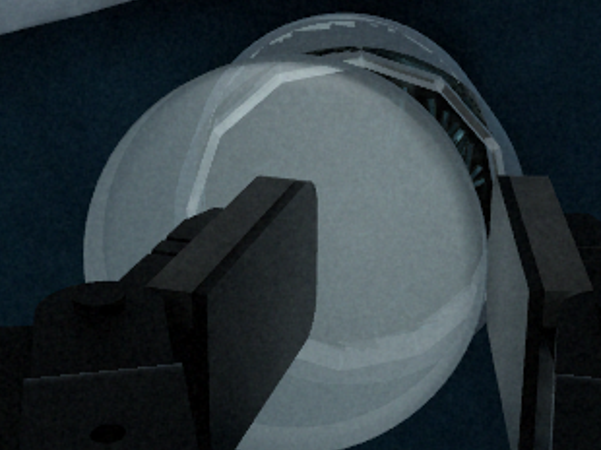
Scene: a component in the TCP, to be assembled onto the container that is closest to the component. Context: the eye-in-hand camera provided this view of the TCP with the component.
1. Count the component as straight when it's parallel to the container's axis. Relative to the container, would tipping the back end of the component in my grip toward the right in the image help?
Yes
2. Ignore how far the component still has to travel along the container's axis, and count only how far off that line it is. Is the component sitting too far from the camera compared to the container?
Yes
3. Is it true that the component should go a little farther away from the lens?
No
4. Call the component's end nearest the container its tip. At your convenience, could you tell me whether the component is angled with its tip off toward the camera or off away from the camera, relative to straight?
Away
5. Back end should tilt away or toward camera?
away
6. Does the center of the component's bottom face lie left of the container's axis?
Yes
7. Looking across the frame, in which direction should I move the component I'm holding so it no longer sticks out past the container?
To the right.
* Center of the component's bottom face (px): (292, 244)
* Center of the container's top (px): (351, 219)
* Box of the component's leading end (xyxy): [103, 53, 482, 427]
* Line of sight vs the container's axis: 17.6°
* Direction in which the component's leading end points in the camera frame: [0.02, -0.12, 0.99]
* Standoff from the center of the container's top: 5.2 mm
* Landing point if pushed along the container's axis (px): (292, 232)
